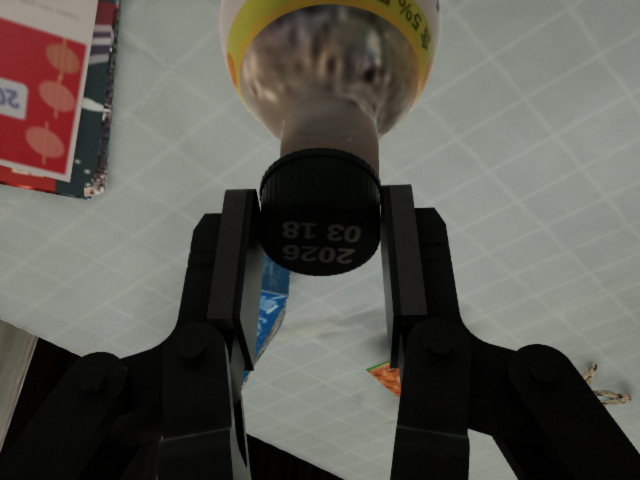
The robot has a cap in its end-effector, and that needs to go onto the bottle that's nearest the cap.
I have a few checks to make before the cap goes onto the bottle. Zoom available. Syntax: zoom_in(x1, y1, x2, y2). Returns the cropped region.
zoom_in(230, 100, 450, 320)
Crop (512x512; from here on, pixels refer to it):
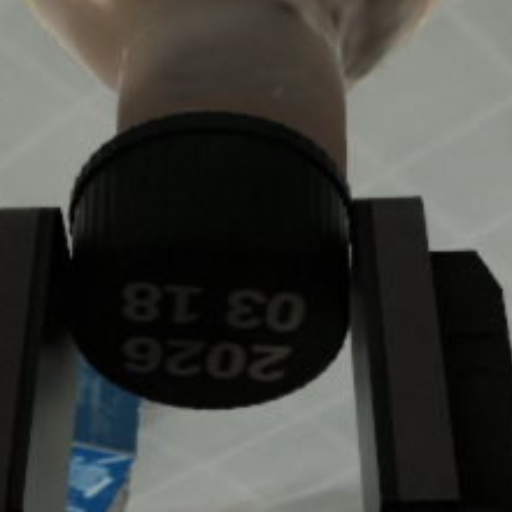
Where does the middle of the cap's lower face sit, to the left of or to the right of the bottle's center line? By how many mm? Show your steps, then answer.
Leading end at (211,212), bottle at (231,178)
Gap along the axis ≈ 2.4 mm
Pushed straight on, it lands at (211,196)
Its miss has a component of 19.6 px left
Scale that way ≈ 9.26 px/mm
Offset = 19.6 / 9.26 = 2.1 mm
Answer: left, 2.1 mm
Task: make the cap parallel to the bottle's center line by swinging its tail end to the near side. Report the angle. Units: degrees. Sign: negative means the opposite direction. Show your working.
If it were straight, the cap would be seen about 47° from end-on
It's seen about 47° from end-on
Its tail end leans 47 - 47 = 0°
Answer: 0
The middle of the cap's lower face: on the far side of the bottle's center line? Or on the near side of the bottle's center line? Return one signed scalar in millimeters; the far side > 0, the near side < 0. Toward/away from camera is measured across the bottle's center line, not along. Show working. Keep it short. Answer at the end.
Leading end at (211,212), bottle at (231,178)
Gap along the axis ≈ 2.4 mm
Pushed straight on, it lands at (211,196)
Its miss has a component of 17.5 px to the far side
Scale that way ≈ 6.47 px/mm
Offset = 17.5 / 6.47 = 2.7 mm
Answer: +2.7
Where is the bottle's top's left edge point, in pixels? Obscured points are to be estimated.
(114,178)
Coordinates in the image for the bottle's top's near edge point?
(232,91)
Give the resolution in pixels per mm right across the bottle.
9.3
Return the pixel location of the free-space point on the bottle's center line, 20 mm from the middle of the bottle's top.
(231,323)
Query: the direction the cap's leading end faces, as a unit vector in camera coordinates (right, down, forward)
[0.01, -0.78, 0.63]
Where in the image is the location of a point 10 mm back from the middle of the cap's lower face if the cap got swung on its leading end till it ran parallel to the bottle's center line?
(210,282)
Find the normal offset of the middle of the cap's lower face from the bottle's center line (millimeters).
3.4 mm
